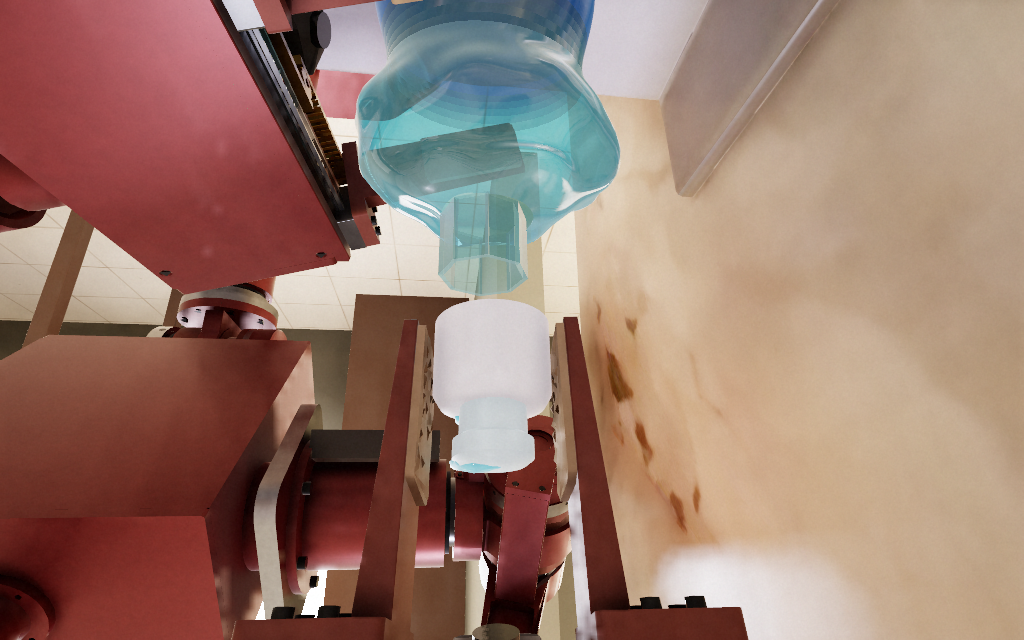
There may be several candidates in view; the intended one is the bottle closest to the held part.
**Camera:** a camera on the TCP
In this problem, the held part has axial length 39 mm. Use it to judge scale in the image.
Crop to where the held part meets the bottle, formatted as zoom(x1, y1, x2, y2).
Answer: zoom(300, 220, 630, 550)
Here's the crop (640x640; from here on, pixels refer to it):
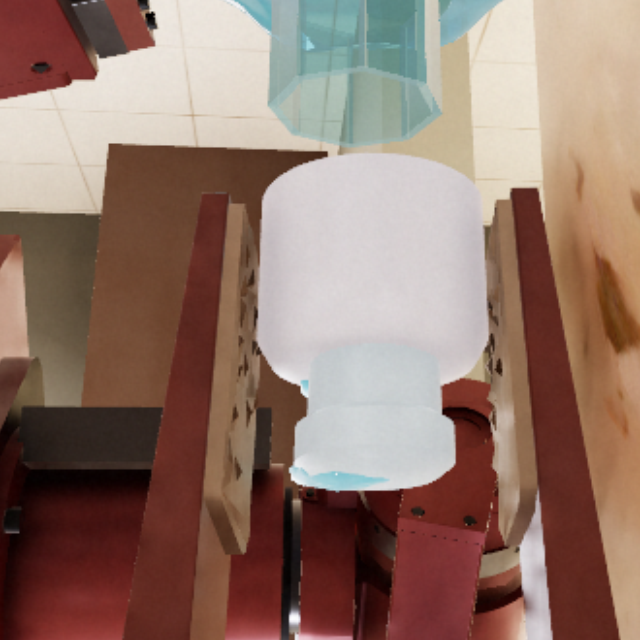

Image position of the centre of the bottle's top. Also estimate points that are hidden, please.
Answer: (356, 110)

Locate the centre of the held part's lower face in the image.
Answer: (372, 207)

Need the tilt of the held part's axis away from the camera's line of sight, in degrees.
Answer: 62.9

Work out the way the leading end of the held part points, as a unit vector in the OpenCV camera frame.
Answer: [-0.02, -0.88, 0.47]

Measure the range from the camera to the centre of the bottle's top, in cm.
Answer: 15.7 cm

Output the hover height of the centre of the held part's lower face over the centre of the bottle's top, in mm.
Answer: 15.7

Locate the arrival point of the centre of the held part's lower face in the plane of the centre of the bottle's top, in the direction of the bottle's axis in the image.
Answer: (372, 109)

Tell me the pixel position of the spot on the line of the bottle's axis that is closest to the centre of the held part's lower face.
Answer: (356, 208)

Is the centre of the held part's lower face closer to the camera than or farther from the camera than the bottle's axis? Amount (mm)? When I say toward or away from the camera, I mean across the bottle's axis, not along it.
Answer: 0.2 mm closer

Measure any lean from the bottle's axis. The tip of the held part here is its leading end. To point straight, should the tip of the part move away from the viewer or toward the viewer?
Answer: toward

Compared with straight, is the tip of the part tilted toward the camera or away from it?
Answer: The tip is tilted 4.4° away from the camera.

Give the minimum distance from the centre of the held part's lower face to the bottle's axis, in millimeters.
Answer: 2.4
